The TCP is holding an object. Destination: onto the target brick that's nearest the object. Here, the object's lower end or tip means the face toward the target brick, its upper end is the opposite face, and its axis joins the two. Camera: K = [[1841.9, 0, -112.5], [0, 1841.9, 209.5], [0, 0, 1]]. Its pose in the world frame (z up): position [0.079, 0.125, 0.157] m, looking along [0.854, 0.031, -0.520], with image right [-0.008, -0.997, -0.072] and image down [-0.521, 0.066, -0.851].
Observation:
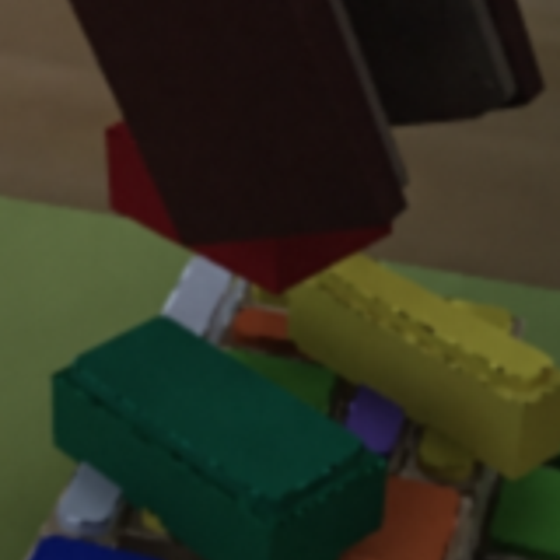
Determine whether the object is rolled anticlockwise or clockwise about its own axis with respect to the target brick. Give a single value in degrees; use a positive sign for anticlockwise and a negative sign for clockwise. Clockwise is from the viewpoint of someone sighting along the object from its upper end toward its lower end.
0.0
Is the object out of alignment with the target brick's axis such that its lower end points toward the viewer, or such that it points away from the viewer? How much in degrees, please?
Toward, 1.2°
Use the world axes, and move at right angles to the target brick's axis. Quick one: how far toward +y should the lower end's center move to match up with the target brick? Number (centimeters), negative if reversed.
0.49
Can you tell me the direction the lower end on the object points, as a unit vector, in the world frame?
[-0.03, -0.04, -1.00]
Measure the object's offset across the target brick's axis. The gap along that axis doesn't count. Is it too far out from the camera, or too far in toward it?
Too far out from the camera, 12.0 mm.
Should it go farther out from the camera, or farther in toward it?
Farther in toward the camera, 12.0 mm.
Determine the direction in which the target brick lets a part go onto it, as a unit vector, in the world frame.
[0.00, 0.00, -1.00]
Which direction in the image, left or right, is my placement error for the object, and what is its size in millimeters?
Right, 2.8 mm
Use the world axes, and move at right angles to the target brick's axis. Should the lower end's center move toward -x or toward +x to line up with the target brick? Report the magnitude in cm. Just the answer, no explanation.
-x, 1.13 cm
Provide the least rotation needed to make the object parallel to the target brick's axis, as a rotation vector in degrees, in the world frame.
[3, -2, 0]
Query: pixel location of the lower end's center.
(246,221)
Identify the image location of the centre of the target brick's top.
(213,399)
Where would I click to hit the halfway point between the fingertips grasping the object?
(360,159)
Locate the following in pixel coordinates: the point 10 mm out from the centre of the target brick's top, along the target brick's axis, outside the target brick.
(215,317)
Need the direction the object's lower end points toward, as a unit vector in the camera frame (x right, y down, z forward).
[0.12, 0.86, 0.49]
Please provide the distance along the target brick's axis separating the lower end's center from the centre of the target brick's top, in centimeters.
1.37 cm
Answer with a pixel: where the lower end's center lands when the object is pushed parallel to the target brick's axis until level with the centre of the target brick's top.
(243,331)
